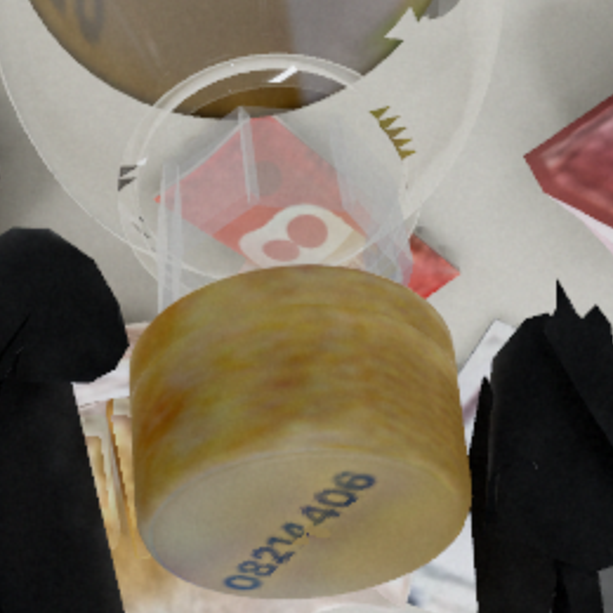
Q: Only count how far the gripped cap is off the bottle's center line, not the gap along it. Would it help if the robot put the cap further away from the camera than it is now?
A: No
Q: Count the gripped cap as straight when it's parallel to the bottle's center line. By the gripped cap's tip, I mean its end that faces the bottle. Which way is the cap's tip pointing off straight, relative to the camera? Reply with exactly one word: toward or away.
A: toward
